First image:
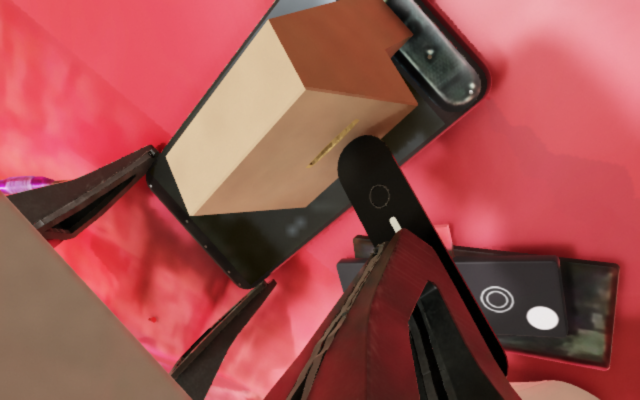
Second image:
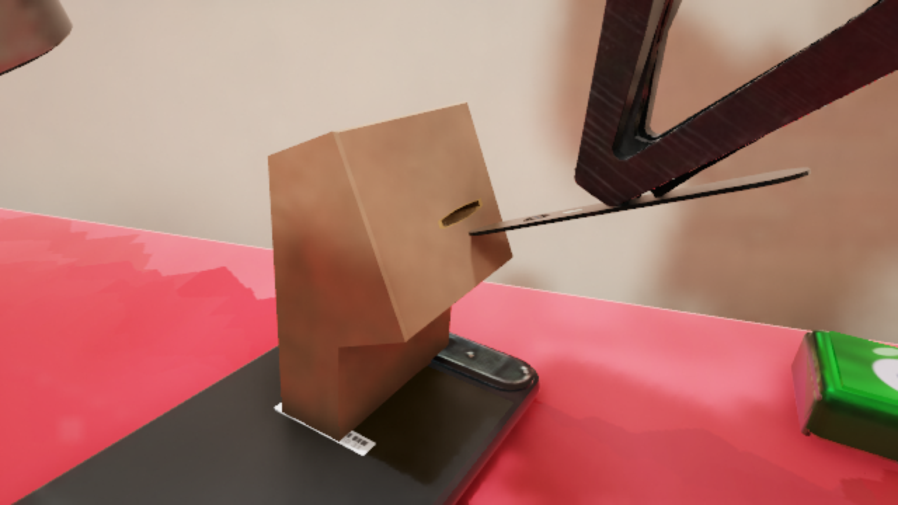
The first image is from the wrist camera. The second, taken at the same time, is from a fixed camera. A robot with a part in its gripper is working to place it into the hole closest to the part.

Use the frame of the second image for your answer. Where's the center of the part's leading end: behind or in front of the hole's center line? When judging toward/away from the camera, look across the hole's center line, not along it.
behind
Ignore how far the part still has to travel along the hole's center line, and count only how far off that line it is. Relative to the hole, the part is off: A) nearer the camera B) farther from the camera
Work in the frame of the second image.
B
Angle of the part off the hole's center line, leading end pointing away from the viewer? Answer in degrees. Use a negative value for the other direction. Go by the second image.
0
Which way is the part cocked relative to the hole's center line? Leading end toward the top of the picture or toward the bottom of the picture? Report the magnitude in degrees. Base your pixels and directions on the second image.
1° up
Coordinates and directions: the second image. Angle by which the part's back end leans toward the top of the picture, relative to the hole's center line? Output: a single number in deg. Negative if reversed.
-1
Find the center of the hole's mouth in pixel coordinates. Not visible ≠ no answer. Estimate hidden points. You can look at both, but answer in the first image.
x=332, y=144
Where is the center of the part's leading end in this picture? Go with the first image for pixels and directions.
x=351, y=142
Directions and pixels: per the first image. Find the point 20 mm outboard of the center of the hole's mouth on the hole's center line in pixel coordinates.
x=365, y=206
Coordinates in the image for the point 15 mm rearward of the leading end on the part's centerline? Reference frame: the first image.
x=376, y=187
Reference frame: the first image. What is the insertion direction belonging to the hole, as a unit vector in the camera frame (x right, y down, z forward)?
[-0.42, -0.84, 0.34]
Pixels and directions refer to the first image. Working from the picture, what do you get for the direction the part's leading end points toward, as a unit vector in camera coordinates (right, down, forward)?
[-0.43, -0.85, 0.32]
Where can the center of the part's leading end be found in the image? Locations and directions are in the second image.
x=474, y=231
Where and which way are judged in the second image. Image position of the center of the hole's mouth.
x=461, y=213
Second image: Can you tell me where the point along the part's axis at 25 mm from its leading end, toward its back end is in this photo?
x=565, y=214
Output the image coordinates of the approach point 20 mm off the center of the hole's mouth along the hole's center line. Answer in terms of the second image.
x=533, y=197
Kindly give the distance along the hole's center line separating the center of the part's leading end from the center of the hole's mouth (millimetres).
1
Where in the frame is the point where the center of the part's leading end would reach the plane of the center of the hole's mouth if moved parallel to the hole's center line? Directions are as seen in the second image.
x=472, y=231
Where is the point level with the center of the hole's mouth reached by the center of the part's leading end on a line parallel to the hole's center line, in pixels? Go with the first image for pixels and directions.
x=350, y=140
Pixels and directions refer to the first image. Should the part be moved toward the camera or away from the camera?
toward the camera
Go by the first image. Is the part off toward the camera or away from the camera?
away from the camera
